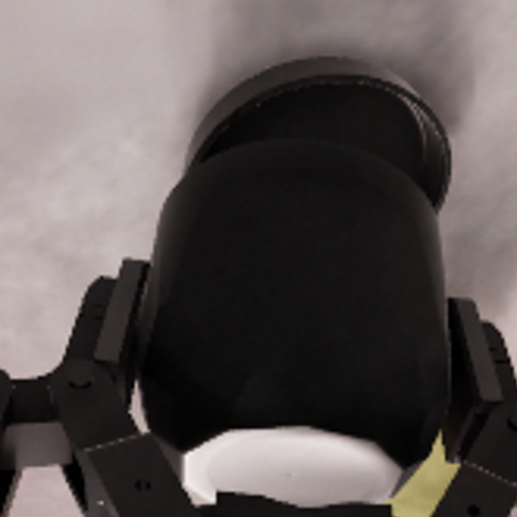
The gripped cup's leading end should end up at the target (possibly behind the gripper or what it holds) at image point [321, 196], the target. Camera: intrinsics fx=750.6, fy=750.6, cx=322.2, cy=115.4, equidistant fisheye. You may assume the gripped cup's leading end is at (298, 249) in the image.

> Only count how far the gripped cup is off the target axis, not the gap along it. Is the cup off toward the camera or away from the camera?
toward the camera

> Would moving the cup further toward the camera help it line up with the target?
No

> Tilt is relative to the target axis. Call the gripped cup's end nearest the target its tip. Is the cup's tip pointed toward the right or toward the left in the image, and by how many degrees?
Toward the right, 14°

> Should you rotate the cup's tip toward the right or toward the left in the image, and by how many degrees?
Toward the left, 14°

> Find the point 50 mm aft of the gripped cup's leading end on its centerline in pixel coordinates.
(293, 410)

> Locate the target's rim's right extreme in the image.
(444, 153)

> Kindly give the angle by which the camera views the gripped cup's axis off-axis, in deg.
46°

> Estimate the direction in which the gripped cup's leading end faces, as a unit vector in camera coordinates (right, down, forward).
[0.00, -0.59, 0.81]

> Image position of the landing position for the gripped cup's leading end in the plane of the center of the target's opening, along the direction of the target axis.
(280, 192)

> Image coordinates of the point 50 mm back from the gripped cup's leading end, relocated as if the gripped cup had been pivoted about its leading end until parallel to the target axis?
(346, 399)
